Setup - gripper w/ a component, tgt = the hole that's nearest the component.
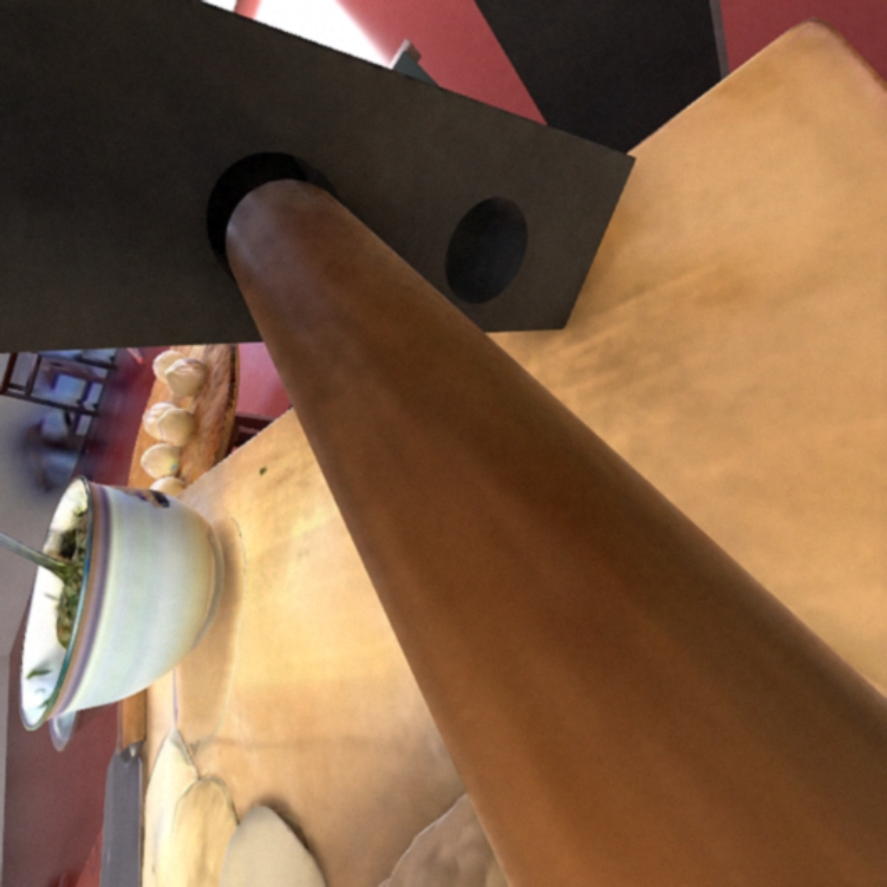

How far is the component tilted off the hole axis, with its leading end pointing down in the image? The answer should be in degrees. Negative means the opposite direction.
-3
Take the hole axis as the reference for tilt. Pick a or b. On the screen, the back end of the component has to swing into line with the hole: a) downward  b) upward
b
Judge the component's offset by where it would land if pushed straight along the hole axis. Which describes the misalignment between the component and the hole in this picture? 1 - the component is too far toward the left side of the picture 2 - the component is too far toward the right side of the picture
2
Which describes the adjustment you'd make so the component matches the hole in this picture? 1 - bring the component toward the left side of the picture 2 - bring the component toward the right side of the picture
1
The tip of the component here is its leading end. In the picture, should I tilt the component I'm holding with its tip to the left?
Yes
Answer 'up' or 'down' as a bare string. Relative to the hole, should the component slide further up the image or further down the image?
up
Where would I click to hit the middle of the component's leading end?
(295, 250)
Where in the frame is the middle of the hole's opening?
(284, 235)
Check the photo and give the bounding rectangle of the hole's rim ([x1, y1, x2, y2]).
[206, 151, 349, 302]
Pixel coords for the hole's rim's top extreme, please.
(263, 152)
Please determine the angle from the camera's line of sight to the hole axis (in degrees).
21
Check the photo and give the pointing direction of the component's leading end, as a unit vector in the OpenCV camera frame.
[-0.49, -0.65, 0.58]
